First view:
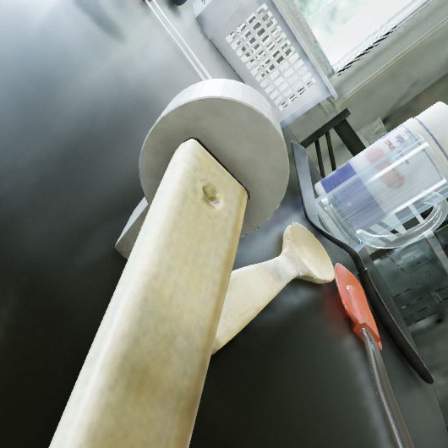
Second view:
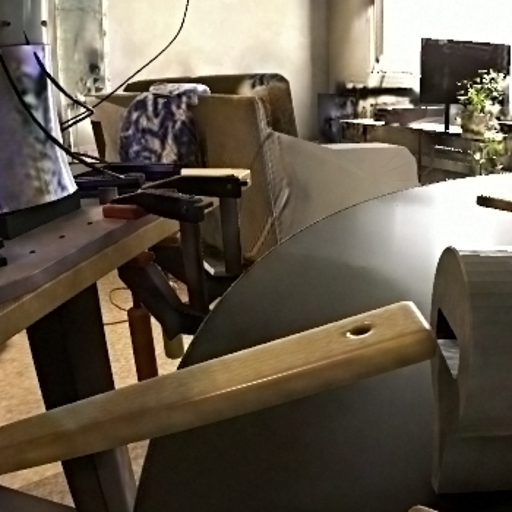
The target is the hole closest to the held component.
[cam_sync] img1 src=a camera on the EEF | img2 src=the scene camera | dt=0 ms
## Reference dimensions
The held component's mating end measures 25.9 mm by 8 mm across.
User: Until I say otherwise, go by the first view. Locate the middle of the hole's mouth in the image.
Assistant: [212, 175]

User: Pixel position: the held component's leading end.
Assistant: [214, 168]

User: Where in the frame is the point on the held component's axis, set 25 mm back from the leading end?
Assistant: [194, 223]

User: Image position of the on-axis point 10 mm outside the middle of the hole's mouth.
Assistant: [209, 187]

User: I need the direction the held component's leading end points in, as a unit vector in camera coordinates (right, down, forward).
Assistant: [0.25, -0.72, 0.65]

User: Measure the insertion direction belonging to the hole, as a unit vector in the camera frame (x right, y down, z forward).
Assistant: [0.13, -0.52, 0.84]

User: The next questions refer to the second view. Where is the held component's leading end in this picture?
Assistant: [426, 325]

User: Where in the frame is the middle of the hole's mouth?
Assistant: [446, 341]

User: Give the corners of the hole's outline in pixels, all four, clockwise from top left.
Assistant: [437, 303], [460, 344], [456, 384], [435, 337]

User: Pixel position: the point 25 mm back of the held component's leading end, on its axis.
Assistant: [331, 355]

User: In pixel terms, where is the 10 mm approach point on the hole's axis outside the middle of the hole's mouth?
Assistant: [407, 341]

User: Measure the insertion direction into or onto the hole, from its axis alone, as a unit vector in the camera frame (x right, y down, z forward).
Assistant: [1.00, 0.00, -0.02]

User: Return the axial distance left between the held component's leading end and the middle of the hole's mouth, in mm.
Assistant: 5

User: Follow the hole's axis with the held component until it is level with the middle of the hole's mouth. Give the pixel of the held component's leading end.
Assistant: [446, 325]

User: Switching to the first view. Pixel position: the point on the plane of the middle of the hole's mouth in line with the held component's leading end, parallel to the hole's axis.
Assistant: [215, 163]

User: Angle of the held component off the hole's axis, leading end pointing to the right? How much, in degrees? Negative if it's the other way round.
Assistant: 5

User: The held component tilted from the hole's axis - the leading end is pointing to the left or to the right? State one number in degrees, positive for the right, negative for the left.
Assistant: 5

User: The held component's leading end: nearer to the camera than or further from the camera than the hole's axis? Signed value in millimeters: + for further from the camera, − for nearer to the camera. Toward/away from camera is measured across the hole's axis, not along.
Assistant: -4

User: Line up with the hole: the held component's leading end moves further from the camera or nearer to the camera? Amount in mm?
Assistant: 4 mm further

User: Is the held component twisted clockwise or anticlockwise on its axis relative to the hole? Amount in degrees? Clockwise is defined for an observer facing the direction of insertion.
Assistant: 0°

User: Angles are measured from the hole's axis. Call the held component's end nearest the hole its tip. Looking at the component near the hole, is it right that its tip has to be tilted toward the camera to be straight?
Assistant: No

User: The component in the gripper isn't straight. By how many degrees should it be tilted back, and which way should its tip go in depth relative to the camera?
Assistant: 17°, tip away from the camera

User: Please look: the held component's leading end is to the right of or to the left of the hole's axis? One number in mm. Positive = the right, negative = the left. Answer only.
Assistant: 0

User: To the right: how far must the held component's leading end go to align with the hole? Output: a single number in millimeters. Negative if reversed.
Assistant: 0

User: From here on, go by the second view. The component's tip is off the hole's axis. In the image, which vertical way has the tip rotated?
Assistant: Up

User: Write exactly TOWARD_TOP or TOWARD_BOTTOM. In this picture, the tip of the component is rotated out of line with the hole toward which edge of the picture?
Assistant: TOWARD_TOP

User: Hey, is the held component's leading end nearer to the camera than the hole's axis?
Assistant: No

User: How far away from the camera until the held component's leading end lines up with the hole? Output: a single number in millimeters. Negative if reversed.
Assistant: -1
